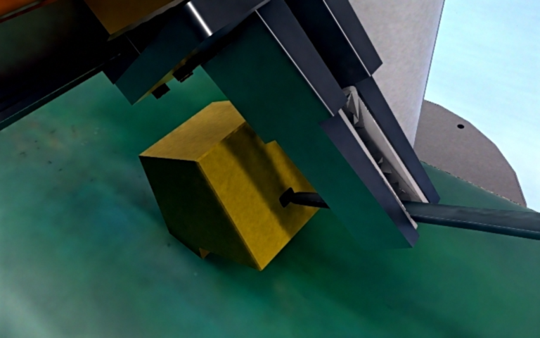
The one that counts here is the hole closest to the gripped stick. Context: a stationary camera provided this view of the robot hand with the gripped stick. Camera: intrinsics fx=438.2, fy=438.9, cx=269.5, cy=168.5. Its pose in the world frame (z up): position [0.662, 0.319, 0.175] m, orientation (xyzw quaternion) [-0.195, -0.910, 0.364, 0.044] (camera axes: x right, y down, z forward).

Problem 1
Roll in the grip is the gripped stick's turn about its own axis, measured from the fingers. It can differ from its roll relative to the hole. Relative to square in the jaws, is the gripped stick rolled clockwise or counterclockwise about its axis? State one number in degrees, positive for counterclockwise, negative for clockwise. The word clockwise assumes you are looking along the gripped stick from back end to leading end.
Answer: 0

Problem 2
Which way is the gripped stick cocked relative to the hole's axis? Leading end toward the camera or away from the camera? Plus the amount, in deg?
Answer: 5 degrees toward

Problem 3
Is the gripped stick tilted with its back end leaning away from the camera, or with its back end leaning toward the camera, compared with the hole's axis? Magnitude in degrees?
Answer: 5 degrees away

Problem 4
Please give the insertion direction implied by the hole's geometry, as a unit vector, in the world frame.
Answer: [0.40, -0.78, -0.47]

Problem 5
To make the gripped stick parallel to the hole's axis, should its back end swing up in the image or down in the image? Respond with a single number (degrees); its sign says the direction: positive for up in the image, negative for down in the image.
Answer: -2

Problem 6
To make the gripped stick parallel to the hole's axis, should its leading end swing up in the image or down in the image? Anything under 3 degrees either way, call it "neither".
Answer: neither

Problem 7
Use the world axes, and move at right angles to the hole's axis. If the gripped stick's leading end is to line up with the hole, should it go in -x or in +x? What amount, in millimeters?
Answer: 0.0 mm

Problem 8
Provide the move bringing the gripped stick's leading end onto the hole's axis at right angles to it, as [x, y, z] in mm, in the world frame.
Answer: [0.0, 0.1, -0.1]

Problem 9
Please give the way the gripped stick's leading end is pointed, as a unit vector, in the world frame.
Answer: [0.48, -0.76, -0.44]
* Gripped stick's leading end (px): [287, 197]
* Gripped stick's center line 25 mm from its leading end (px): [351, 204]
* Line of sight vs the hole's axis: 43 degrees

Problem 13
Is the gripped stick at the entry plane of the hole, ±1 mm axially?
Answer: Yes
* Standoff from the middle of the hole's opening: 0.4 mm
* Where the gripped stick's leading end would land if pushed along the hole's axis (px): [287, 196]
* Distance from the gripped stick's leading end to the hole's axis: 0.1 mm
